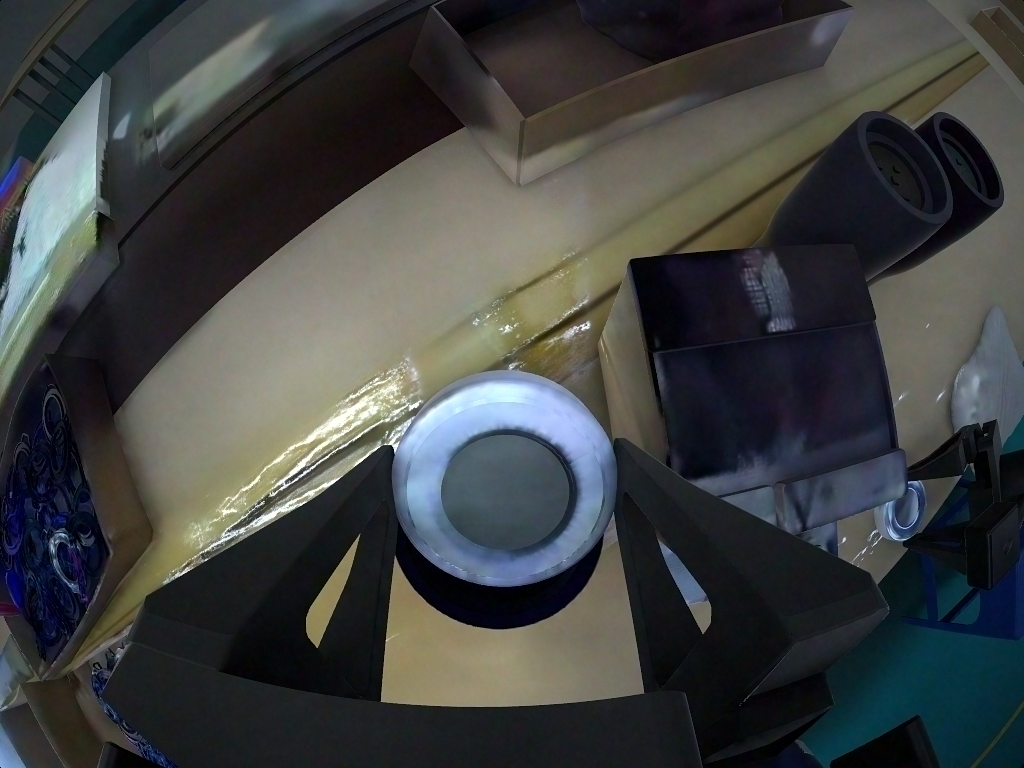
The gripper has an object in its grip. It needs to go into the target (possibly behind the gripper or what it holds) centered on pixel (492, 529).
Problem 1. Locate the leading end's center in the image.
(504, 474)
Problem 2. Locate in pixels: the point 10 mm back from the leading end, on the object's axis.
(504, 488)
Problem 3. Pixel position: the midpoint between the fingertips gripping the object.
(504, 460)
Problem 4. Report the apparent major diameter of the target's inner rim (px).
181
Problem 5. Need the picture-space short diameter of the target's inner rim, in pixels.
174
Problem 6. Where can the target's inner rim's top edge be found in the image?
(492, 437)
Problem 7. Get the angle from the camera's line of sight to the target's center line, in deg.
13.0
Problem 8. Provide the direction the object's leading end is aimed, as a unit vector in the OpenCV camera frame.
[-0.03, -0.19, 0.98]
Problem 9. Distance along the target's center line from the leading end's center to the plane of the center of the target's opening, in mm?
Can't tell exactly when looking along the axis: roughly 8 to 24 mm. A side view would settle it.
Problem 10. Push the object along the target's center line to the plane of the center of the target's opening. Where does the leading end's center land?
(511, 470)
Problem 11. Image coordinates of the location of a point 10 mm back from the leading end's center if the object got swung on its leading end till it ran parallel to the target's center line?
(500, 476)
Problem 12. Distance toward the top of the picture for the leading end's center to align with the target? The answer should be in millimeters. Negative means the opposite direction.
-20.0
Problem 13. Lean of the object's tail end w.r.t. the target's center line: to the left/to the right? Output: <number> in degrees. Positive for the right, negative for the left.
6.8
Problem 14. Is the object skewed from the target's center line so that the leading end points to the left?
yes
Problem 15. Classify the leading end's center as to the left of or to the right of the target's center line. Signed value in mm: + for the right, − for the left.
6.2
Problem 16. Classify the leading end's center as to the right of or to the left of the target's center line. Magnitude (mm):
6.2 mm right
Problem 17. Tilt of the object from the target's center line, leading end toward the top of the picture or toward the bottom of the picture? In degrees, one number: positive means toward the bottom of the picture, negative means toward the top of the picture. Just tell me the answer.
-19.5
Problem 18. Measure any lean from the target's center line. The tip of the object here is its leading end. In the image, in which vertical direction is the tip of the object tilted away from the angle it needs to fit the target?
Up
